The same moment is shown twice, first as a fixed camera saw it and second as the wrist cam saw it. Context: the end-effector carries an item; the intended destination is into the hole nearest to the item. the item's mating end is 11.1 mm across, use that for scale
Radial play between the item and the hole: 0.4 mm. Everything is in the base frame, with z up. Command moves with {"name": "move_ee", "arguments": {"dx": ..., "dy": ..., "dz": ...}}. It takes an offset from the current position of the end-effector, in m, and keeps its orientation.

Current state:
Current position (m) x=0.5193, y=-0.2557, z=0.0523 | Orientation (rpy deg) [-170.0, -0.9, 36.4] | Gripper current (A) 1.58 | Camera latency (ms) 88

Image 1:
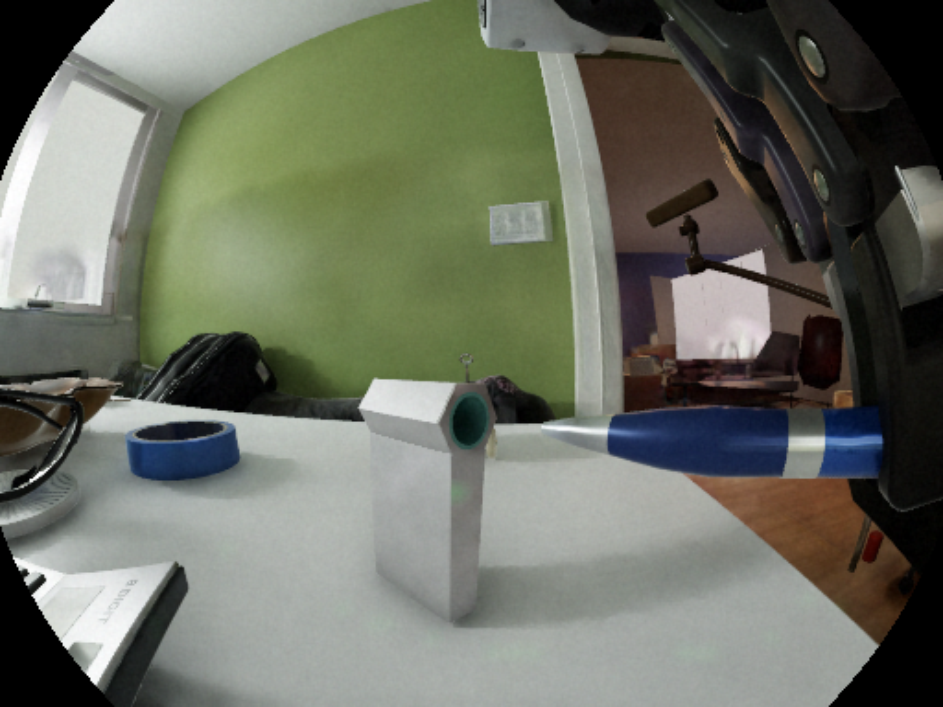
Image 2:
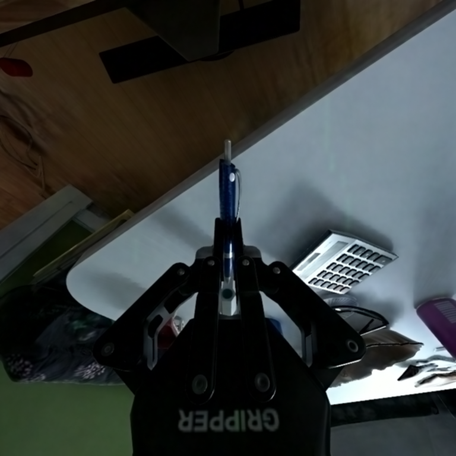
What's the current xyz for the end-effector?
x=0.5193, y=-0.2557, z=0.0523
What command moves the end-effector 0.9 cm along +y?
{"name": "move_ee", "arguments": {"dx": 0.0000, "dy": 0.0090, "dz": 0.0000}}
